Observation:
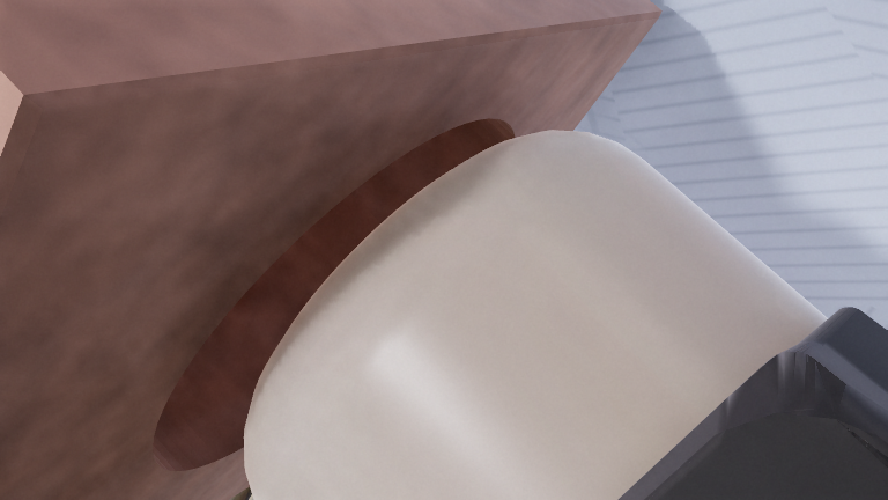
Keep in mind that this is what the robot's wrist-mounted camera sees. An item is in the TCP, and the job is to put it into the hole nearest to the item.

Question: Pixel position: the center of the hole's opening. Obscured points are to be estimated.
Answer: (348, 301)
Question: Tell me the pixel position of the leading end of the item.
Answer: (396, 276)
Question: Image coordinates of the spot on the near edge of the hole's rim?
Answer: (287, 249)
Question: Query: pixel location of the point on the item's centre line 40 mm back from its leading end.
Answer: (585, 468)
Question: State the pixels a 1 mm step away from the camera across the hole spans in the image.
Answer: 1.5
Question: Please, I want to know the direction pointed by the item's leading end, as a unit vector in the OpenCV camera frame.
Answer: [-0.69, -0.68, 0.25]
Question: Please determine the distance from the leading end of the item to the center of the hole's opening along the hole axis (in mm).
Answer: 7.7 mm
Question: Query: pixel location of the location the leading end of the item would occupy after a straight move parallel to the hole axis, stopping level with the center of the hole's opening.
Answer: (362, 242)
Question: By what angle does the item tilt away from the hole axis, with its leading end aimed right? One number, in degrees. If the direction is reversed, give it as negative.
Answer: 0
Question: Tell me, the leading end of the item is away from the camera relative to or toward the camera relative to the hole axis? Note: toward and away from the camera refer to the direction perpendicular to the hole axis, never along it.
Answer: Toward
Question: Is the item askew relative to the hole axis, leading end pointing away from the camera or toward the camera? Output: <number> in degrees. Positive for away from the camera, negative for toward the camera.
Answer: 1
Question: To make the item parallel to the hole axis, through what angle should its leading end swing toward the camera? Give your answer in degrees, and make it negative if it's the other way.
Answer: 1
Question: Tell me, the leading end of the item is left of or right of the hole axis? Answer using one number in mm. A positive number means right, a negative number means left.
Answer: 8.3
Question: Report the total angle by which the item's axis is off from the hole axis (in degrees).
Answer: 1 deg
